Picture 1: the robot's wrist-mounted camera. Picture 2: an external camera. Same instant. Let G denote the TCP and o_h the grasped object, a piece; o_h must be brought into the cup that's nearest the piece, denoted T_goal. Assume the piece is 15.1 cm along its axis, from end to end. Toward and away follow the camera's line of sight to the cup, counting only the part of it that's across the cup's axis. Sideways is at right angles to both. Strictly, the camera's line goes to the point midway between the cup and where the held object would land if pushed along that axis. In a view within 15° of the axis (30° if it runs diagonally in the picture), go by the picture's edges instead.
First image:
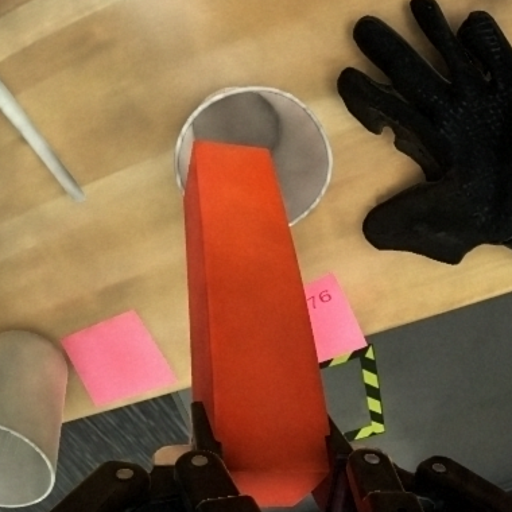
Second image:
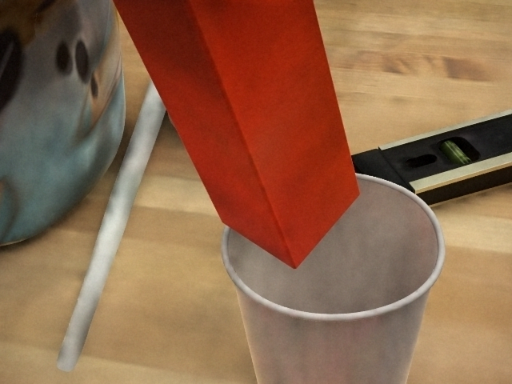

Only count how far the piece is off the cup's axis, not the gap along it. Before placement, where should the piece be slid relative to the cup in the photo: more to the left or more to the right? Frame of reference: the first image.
It should be slid more to the right.
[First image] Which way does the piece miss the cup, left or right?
left
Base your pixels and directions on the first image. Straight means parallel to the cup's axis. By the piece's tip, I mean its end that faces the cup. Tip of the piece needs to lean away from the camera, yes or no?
Yes
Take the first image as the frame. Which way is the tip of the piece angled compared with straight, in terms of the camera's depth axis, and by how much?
Toward the camera, 19°
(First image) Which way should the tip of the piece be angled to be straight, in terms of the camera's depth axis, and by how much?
Away from the camera, 19°
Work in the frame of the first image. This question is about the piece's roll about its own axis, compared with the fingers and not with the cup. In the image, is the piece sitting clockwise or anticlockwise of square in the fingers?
clockwise
